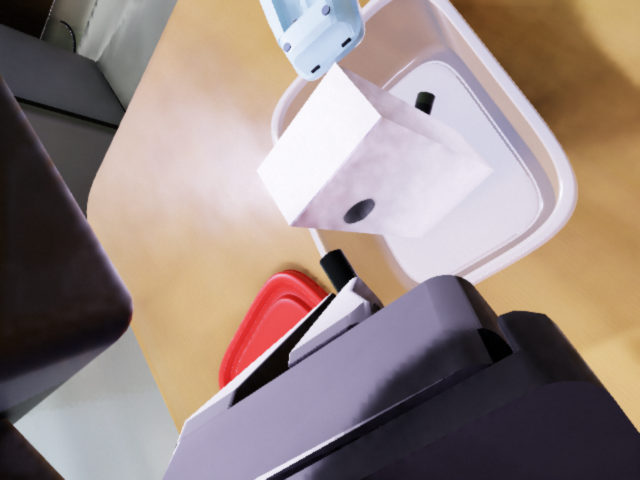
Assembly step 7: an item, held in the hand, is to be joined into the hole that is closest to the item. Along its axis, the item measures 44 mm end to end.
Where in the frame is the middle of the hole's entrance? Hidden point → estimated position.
(359, 211)
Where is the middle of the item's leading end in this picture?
(328, 253)
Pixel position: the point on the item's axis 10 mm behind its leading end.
(341, 274)
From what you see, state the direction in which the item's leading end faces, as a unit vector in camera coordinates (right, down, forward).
[-0.50, -0.80, 0.32]
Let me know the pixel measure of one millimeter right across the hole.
2.4
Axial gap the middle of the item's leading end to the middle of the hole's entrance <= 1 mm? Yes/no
No
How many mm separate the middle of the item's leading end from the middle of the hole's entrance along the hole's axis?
11 mm
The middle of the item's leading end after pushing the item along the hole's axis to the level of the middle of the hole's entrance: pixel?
(314, 231)
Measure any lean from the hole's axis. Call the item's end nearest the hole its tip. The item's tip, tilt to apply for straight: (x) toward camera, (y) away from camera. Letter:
y
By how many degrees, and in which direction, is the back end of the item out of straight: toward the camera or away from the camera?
8°, away from the camera
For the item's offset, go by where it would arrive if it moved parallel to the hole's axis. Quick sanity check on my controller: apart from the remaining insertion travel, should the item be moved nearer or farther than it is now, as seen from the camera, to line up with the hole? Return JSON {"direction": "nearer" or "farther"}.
{"direction": "farther"}
